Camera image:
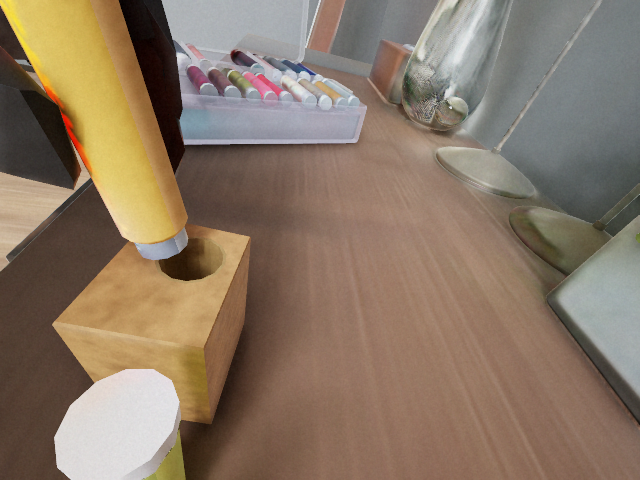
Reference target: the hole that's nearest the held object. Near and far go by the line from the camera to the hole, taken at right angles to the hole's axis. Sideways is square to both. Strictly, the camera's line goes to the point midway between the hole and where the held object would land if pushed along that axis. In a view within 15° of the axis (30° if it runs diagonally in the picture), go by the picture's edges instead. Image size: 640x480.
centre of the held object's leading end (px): (164, 244)
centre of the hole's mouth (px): (192, 258)
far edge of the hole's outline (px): (188, 238)
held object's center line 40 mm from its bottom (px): (93, 73)
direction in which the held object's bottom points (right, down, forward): [-0.03, 0.77, 0.63]
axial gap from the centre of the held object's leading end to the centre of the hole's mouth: 1.6 mm
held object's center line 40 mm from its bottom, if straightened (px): (132, 80)
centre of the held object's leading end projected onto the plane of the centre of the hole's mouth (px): (165, 248)
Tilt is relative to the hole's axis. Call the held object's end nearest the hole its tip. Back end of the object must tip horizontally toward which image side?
Right
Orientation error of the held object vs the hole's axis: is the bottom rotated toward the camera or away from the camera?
toward
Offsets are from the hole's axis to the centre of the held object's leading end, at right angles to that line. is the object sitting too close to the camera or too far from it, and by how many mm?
too far from the camera, 5.0 mm
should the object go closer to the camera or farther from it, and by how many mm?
closer to the camera, 5.0 mm
